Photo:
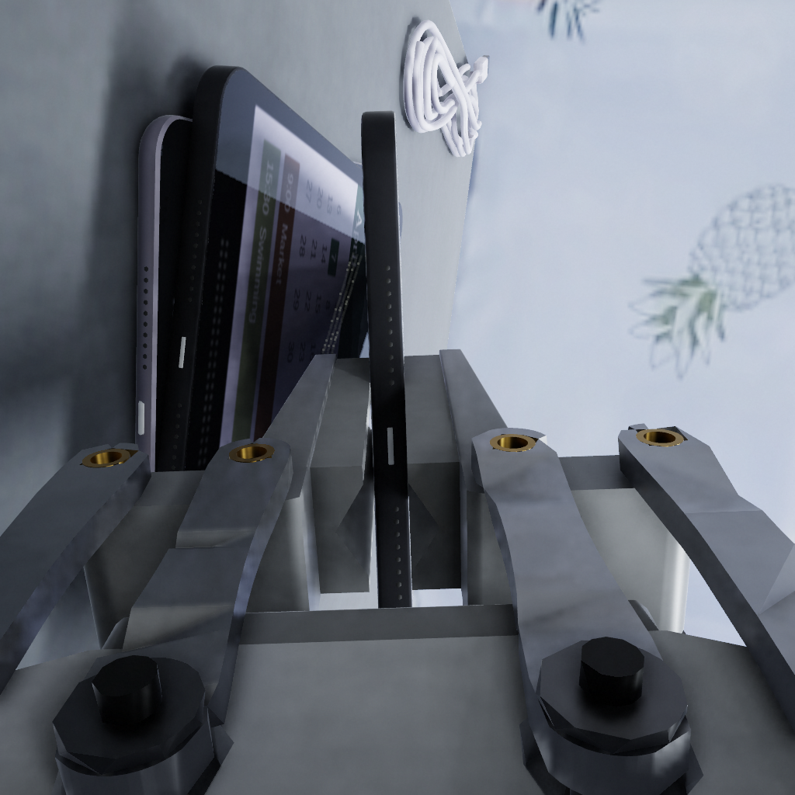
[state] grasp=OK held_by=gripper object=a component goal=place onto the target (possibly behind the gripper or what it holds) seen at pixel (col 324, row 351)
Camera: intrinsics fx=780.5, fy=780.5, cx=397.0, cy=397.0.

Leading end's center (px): [384, 420]
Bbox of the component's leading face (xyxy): [358, 93, 396, 793]
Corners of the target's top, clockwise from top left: [225, 47], [405, 205], [370, 490], [165, 639]
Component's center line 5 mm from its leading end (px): [400, 419]
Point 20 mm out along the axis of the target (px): [380, 359]
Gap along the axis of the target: 28.8 mm
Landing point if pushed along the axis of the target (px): [297, 407]
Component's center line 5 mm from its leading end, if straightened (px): [400, 422]
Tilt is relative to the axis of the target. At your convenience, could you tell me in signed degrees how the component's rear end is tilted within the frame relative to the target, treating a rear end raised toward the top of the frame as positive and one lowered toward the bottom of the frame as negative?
+10°
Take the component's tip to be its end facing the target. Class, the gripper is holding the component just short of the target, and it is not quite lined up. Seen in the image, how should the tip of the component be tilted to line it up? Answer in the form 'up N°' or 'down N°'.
up 10°
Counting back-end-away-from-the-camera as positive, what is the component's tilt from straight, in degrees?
11 degrees
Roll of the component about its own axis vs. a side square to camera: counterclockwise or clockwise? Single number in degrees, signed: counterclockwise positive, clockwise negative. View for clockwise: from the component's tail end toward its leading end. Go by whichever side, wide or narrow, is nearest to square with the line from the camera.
+3
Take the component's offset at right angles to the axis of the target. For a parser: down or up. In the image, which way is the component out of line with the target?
down
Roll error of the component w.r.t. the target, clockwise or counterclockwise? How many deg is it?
Clockwise, 3°
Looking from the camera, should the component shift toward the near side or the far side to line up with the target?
Far side
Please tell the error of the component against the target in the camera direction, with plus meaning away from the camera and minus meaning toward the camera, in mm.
-20.0 mm
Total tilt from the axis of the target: 15°
